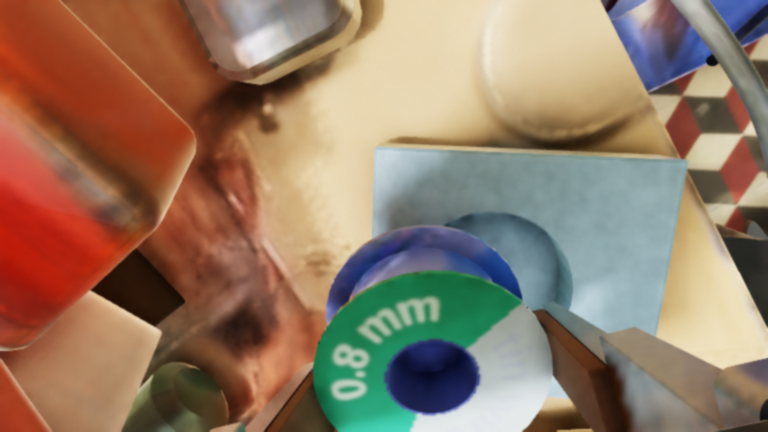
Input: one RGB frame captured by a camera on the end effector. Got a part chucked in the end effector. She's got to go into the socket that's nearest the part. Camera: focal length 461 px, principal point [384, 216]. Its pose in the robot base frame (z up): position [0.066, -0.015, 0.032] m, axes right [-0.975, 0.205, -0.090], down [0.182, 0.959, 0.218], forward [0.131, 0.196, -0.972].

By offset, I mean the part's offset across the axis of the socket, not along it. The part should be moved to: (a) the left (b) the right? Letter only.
b

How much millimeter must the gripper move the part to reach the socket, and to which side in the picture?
21.6 mm to the right

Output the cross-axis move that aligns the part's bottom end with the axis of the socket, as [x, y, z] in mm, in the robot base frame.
[-21.5, 10.1, 0.0]

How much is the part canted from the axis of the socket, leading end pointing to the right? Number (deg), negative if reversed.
-3

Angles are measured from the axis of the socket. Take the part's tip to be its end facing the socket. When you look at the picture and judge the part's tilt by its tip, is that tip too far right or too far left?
The tip is too far left.

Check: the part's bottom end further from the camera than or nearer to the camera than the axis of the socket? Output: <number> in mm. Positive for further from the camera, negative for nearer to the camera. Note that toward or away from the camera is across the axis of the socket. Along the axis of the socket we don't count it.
-9.8

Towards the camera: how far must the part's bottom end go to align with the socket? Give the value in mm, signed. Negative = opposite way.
-9.8

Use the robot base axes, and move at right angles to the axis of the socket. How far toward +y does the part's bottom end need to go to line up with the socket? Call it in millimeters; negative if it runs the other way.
+10.1

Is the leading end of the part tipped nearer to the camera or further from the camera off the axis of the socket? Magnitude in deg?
Nearer, 10 degrees

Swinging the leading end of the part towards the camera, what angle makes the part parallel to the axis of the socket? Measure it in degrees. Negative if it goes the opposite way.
-10

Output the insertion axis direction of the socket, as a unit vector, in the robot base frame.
[0.00, 0.00, -1.00]

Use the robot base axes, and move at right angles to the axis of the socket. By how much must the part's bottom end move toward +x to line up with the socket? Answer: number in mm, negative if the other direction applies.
-21.5

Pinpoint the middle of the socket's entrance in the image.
[488, 291]

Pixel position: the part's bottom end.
[423, 313]

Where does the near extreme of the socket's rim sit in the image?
[475, 212]

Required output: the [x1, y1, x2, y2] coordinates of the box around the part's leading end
[327, 225, 520, 390]

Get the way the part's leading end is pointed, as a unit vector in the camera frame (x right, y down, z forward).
[0.00, -0.37, 0.93]

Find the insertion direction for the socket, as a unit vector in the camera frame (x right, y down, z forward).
[0.09, -0.22, 0.97]

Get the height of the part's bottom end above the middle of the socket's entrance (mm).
33.1 mm

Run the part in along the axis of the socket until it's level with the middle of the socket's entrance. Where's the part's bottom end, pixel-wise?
[424, 275]

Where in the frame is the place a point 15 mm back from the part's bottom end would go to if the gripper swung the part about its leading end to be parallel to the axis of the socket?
[423, 338]

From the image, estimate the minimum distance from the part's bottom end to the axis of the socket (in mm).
23.7 mm
